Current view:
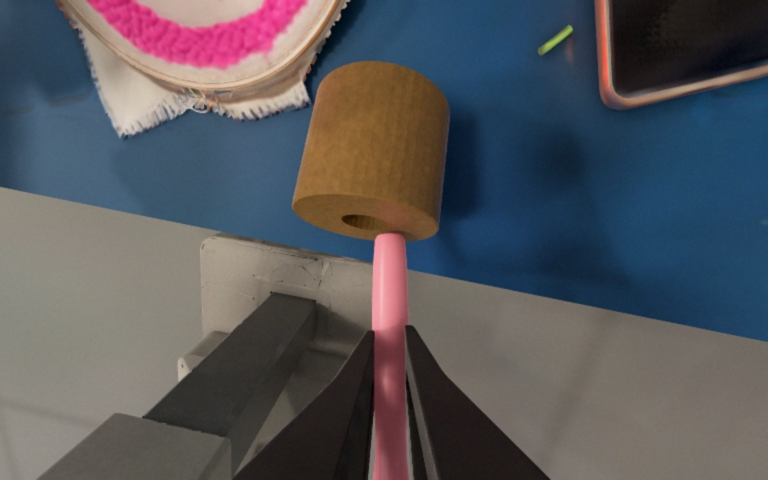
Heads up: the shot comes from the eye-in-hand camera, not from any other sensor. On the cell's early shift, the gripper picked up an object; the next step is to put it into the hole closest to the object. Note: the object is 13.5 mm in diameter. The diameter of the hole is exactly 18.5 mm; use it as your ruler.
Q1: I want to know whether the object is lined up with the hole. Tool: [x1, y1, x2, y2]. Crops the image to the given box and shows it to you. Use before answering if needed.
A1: [310, 150, 520, 360]
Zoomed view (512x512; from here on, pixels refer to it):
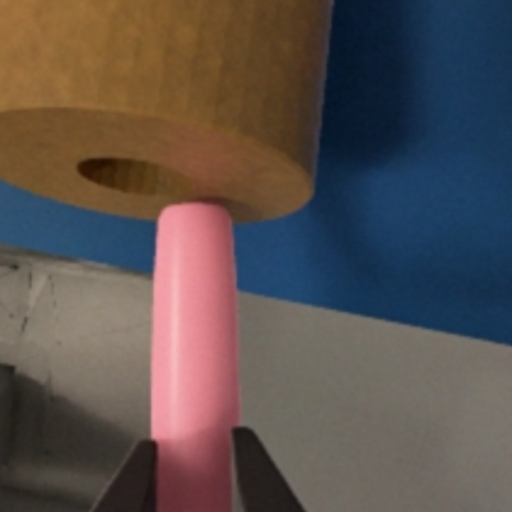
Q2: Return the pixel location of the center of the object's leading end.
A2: (194, 211)
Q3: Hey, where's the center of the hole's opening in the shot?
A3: (135, 178)
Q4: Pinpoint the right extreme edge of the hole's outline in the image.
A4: (194, 187)
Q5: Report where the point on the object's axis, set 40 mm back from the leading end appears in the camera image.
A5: (196, 472)
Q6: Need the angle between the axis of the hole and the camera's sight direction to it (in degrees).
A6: 74°
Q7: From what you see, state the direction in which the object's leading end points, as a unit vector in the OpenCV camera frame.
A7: [0.00, -0.97, 0.23]
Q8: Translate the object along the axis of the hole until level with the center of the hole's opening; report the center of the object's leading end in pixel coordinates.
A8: (196, 195)
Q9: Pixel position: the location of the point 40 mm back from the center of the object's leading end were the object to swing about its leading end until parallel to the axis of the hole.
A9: (158, 469)
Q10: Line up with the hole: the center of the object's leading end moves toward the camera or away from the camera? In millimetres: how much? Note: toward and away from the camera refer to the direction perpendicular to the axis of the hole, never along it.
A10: toward, 4.7 mm
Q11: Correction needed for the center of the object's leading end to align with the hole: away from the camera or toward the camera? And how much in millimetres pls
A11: toward, 4.7 mm
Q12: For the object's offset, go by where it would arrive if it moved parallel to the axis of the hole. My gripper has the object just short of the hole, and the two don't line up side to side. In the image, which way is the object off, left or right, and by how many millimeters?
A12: Right, 10.1 mm
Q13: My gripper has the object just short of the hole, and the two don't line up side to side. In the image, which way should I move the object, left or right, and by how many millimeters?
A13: Left, 10.1 mm
